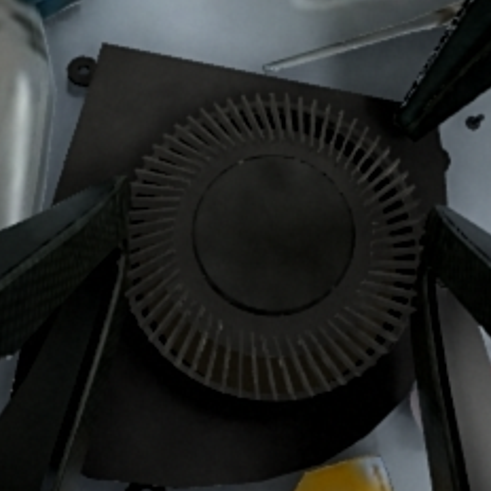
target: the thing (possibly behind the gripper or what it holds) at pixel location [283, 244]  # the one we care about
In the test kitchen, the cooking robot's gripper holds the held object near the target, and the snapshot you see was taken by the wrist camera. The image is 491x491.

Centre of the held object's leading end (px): x=272, y=236
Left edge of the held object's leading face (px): x=120, y=235
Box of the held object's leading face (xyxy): [120, 103, 421, 400]
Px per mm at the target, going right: 4.6
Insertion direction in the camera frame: [-0.21, 0.34, 0.92]
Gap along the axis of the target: 8.1 mm
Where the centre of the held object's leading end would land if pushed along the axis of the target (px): x=264, y=244
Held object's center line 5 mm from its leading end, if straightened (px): x=278, y=230
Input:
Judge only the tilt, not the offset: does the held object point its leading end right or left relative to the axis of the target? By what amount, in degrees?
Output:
Right, 9°
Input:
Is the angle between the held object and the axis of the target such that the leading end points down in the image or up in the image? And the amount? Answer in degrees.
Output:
Down, 2°
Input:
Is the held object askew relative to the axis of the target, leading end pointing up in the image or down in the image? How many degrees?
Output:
Down, 2°
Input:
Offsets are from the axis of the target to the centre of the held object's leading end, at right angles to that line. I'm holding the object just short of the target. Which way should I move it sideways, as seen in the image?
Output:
Right.
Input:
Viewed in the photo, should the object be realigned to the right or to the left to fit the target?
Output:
Right
